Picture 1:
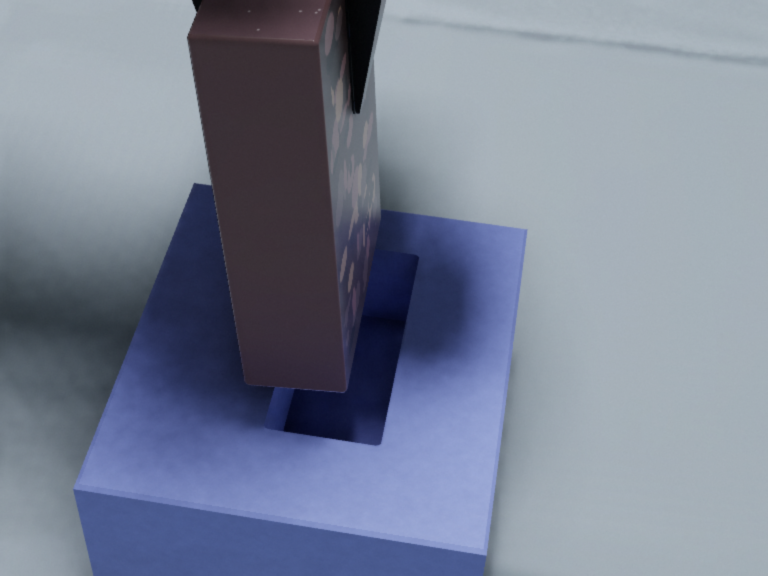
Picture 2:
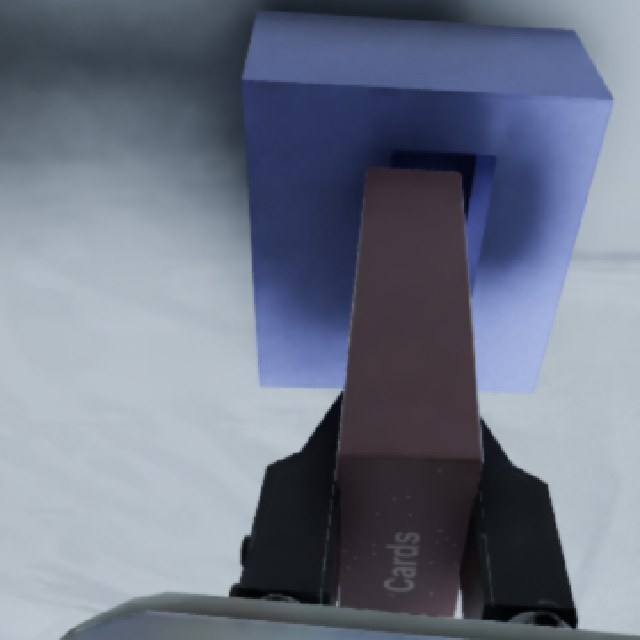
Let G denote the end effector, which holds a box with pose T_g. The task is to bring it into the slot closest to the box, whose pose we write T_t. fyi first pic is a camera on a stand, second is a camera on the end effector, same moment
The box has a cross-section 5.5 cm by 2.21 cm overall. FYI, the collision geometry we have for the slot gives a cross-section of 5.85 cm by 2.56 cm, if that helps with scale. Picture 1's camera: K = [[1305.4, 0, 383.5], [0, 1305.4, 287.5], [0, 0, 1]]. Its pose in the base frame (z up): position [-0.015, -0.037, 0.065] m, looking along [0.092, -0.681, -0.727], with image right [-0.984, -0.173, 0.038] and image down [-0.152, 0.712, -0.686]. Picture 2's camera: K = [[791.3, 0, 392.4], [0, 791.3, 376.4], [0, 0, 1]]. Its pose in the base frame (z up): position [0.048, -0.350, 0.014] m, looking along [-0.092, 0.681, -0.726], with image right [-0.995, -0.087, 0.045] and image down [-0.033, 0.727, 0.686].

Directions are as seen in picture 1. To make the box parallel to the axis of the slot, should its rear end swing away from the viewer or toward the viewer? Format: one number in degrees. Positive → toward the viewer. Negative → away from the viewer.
1
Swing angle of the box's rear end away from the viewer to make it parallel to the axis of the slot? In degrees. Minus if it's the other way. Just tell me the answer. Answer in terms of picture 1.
-1
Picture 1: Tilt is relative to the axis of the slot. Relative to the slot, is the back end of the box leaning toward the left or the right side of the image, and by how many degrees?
Toward the left side, 4 degrees
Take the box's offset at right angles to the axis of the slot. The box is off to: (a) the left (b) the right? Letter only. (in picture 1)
a
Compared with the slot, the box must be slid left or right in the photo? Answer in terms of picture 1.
Right
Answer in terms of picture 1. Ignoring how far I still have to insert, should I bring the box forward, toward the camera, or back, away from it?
I should bring it forward.
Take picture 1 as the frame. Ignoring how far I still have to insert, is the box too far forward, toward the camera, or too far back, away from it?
It's too far back.
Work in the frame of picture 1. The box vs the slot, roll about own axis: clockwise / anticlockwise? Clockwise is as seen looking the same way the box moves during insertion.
Anticlockwise
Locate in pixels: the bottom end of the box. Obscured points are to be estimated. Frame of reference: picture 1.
(316, 297)
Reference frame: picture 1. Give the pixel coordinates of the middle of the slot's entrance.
(346, 336)
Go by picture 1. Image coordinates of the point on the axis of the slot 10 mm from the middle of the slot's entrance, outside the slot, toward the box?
(346, 306)
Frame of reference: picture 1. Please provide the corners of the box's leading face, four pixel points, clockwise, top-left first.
(290, 211), (381, 217), (346, 394), (244, 386)
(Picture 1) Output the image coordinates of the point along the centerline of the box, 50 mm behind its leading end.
(299, 122)
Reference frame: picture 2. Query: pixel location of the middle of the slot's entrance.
(432, 253)
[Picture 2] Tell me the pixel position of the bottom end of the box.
(407, 266)
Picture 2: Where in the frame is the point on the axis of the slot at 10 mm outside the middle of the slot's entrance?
(435, 275)
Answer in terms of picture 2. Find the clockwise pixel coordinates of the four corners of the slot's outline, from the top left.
(392, 149), (497, 154), (464, 338), (377, 336)
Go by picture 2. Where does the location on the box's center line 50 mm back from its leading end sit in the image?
(404, 403)
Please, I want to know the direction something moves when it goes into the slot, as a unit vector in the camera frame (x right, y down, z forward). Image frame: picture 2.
[-0.04, -0.69, 0.73]
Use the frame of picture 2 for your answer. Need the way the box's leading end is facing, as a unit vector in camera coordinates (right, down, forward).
[0.03, -0.68, 0.73]
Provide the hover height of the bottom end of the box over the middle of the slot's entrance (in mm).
9.3 mm
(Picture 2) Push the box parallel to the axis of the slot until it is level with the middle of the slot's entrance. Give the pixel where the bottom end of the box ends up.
(405, 245)
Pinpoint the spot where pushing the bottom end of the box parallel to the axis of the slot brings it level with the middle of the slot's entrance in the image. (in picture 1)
(316, 324)
